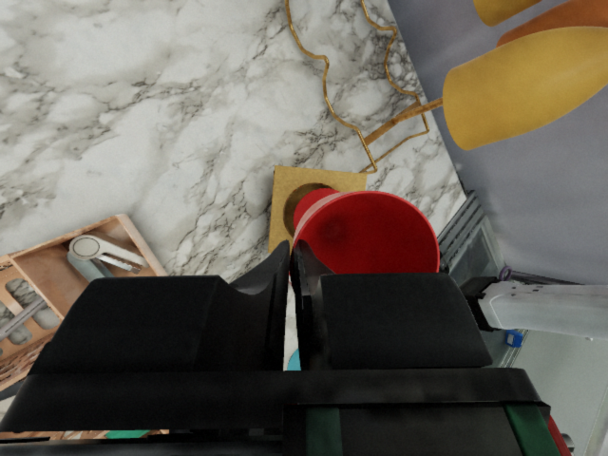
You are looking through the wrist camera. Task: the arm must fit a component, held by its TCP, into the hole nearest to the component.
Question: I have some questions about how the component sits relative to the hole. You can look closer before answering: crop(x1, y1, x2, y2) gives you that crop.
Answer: crop(250, 150, 400, 300)
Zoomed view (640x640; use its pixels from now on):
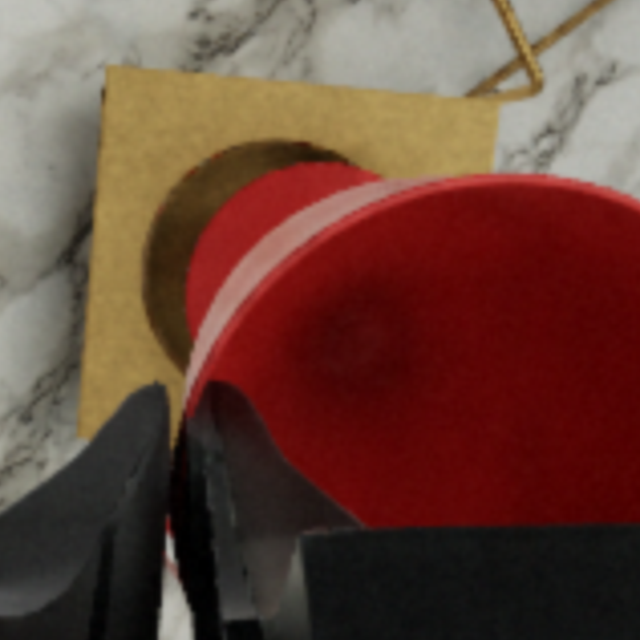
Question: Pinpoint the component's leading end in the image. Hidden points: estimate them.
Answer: (318, 297)
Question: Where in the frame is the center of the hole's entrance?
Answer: (275, 277)
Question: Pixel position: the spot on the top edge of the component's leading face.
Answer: (321, 162)
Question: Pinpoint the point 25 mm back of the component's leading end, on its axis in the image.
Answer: (331, 312)
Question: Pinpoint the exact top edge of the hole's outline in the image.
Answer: (276, 139)
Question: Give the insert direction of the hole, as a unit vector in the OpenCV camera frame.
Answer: [0.04, -0.11, 0.99]
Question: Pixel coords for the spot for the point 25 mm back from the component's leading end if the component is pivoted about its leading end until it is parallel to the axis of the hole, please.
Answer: (322, 304)
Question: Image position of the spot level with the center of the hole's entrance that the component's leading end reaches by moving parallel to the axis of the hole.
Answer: (316, 294)
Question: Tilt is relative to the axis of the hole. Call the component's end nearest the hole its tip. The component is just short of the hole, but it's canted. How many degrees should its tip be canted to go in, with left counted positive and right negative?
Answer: -5°
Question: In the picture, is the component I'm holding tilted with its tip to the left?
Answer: Yes
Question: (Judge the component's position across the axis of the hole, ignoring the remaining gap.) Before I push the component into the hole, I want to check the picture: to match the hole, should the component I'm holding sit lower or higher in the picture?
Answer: higher
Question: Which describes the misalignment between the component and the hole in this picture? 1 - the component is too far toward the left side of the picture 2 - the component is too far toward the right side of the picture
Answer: 2
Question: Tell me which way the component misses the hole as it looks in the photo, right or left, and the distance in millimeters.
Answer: Right, 12.1 millimeters
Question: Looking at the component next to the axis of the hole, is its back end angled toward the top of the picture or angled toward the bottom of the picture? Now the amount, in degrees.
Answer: Down, 5°
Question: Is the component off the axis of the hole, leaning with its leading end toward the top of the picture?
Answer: Yes
